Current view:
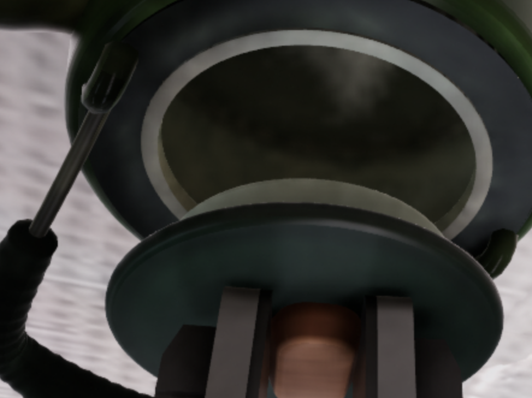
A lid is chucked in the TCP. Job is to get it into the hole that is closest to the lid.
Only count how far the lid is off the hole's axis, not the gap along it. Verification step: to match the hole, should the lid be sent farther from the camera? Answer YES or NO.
NO
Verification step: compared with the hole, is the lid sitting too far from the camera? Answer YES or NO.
YES
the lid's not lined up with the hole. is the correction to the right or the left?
to the left
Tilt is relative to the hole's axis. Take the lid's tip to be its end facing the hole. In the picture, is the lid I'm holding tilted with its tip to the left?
Yes
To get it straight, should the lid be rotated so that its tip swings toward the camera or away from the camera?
Away from the camera
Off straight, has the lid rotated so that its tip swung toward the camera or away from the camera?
Toward the camera
